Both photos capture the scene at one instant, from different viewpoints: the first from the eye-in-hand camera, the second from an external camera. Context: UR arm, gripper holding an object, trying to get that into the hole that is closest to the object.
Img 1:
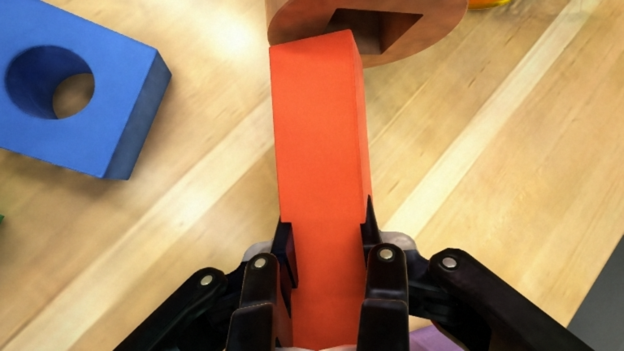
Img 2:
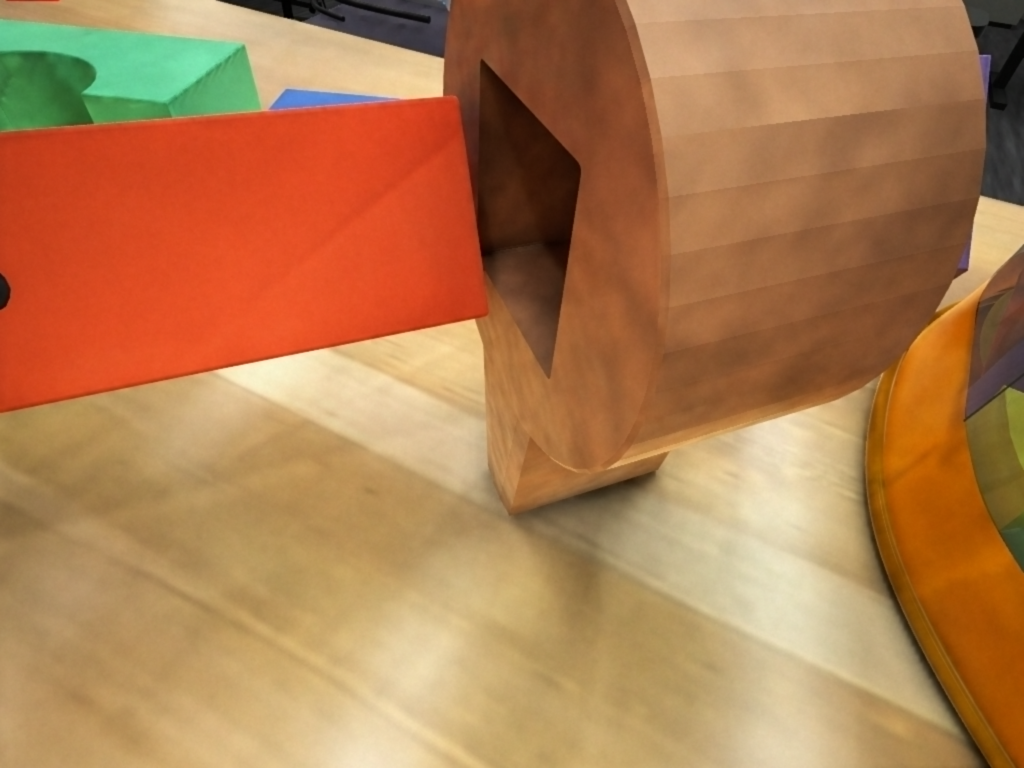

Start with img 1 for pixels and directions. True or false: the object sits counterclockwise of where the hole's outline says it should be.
True.

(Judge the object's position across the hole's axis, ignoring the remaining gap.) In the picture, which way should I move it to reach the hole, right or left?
right

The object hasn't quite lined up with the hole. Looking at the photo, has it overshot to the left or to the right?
It has overshot to the left.

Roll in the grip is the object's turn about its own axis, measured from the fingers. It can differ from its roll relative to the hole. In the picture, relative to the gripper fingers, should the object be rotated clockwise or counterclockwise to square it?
It should be rotated clockwise.

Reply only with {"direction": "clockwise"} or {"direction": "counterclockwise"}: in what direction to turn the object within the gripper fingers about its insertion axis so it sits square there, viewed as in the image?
{"direction": "clockwise"}
